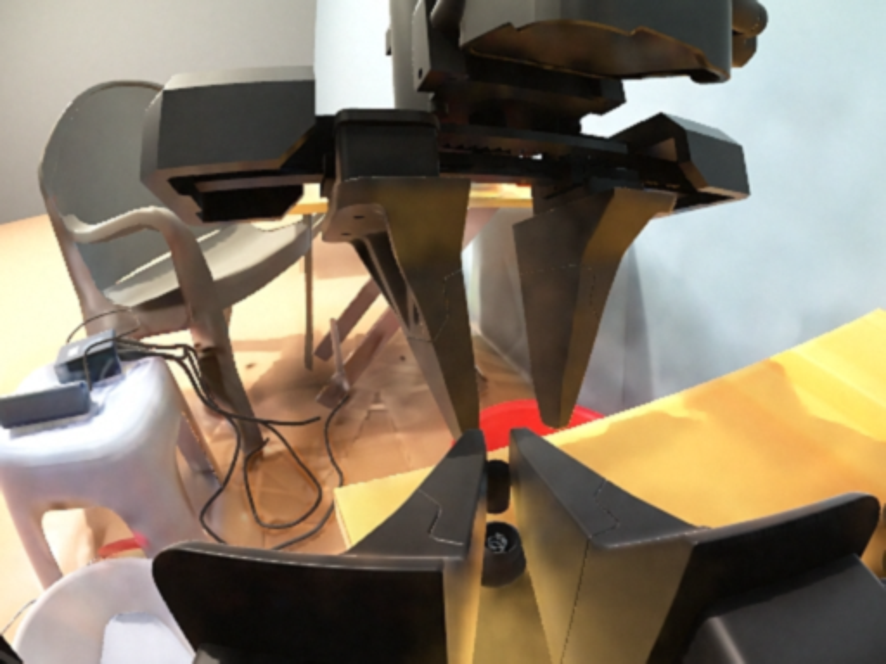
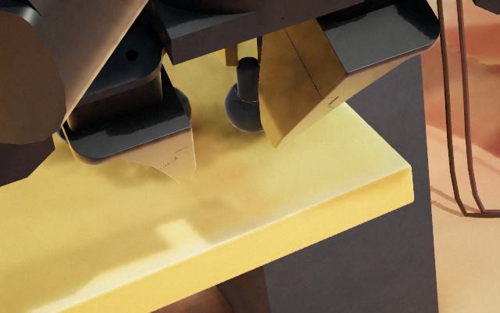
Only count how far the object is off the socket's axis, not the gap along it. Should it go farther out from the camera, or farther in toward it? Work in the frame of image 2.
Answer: Farther out from the camera, 9.0 mm.
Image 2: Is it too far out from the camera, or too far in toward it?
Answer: Too far in toward the camera, 9.0 mm.
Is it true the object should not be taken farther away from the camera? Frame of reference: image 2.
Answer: No
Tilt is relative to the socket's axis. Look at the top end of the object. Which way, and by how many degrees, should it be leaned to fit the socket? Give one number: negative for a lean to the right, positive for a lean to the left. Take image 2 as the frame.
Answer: +5°
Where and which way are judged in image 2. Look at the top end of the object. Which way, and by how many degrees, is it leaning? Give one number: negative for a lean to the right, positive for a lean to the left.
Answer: -5°
